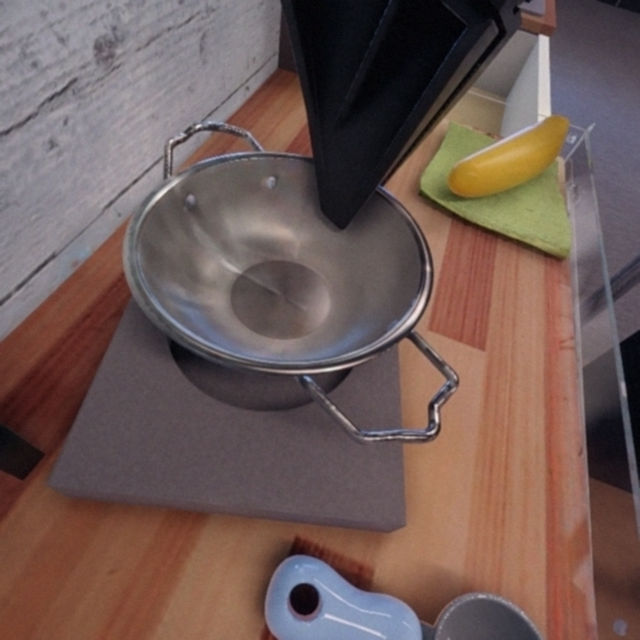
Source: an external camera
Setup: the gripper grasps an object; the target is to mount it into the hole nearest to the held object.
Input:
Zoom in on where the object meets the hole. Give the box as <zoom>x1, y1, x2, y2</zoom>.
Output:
<zoom>70, 80, 440, 450</zoom>
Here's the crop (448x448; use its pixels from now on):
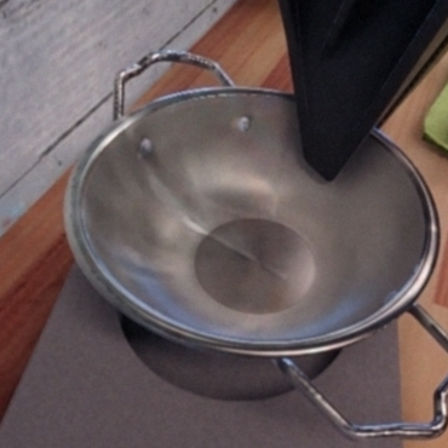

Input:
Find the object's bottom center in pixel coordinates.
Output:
(255, 263)

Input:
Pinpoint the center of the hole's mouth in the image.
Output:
(240, 289)

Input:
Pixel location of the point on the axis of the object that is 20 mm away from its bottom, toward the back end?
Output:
(260, 219)

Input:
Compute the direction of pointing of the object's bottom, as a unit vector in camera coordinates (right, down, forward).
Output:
[-0.15, 0.58, 0.80]

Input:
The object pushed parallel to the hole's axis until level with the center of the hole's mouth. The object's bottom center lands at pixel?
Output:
(252, 290)

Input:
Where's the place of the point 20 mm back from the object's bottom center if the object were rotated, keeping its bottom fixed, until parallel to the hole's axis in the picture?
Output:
(261, 220)

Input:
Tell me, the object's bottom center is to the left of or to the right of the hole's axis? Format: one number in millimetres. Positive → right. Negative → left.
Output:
4
